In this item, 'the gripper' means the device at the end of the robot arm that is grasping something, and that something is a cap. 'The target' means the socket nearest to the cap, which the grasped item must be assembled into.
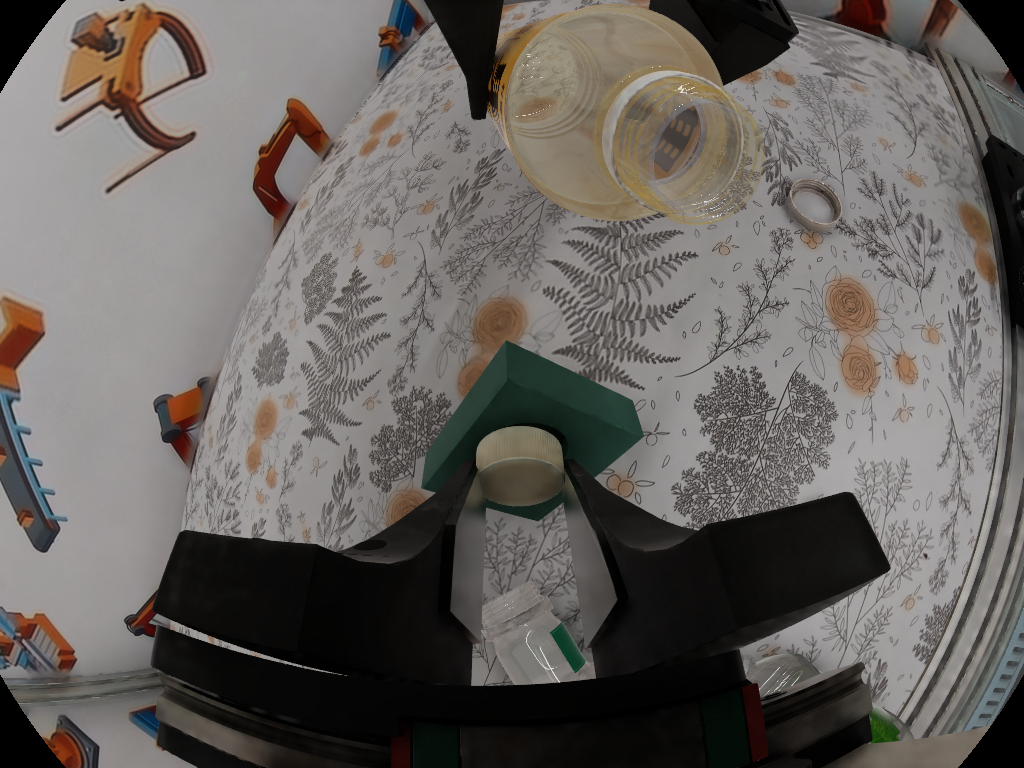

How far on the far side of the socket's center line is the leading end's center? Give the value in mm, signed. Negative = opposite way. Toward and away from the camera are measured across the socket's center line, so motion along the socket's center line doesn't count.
-4.3

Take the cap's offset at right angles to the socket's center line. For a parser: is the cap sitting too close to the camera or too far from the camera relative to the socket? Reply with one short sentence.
It is too close to the camera.

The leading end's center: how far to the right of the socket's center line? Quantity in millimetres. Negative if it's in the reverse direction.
-2.7

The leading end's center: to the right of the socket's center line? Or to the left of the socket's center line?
Left

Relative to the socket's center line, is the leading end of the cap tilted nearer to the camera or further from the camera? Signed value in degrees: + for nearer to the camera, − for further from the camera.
0

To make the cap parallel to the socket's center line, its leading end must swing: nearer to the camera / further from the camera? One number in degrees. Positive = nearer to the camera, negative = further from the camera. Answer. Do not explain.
0
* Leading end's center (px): [519, 453]
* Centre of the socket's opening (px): [526, 450]
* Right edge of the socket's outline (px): [568, 448]
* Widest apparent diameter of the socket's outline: 83 px
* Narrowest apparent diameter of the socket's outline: 51 px
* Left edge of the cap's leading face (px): [476, 455]
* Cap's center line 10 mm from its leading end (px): [520, 476]
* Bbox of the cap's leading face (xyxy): [476, 425, 561, 477]
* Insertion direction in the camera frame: [-0.03, -0.67, 0.74]
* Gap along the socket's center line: 4.6 mm
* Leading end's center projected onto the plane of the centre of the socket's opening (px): [518, 443]
